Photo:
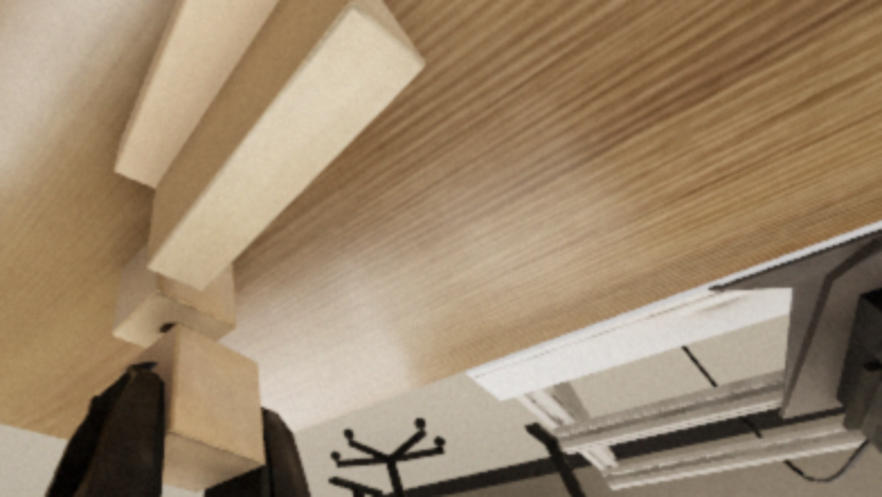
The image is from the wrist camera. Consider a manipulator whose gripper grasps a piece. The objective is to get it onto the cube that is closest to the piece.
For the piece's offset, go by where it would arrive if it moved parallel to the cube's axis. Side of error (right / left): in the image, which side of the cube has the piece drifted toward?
Right

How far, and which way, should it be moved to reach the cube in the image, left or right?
5.4 mm left

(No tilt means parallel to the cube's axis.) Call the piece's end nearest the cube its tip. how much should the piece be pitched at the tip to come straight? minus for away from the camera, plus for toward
+3°

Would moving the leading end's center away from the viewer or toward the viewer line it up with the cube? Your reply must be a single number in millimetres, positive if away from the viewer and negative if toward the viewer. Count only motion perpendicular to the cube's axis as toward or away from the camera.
3.0

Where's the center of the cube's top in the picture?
(174, 332)

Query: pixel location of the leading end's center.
(190, 365)

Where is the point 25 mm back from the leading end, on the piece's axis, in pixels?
(186, 447)

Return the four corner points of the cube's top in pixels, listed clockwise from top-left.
(108, 336), (158, 291), (240, 328), (186, 364)

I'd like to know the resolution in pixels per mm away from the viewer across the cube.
1.7

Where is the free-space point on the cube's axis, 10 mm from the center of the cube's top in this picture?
(172, 359)

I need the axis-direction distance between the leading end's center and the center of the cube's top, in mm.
13.9 mm

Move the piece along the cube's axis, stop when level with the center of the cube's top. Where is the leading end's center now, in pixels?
(191, 327)

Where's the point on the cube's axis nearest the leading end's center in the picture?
(172, 370)

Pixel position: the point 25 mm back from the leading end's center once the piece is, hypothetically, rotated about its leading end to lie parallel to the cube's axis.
(188, 449)
